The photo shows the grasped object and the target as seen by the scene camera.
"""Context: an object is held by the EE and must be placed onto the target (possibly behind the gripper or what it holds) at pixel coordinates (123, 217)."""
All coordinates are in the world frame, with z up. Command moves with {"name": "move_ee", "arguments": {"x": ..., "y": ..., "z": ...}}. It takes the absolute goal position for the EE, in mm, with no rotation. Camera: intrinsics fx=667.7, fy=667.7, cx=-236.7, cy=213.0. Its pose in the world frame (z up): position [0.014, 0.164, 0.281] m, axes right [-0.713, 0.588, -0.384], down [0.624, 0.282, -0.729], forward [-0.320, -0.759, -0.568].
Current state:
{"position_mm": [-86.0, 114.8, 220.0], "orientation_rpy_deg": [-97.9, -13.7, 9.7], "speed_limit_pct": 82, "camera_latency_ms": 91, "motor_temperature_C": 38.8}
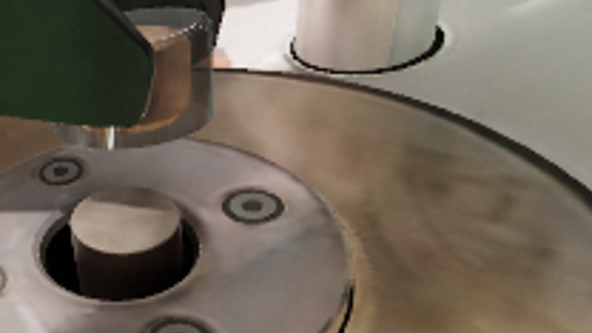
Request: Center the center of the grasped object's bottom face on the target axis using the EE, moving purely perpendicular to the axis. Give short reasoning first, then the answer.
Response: Now at [-86.0, 114.8, 220.0]
Move by [6.8, 1.1, 0.0]
x: -86.0 + 6.8 = -79.2
y: 114.8 + 1.1 = 115.9
z: 220.0 + 0.0 = 220.0
=> {"name": "move_ee", "arguments": {"x": -79.2, "y": 115.9, "z": 220.0}}
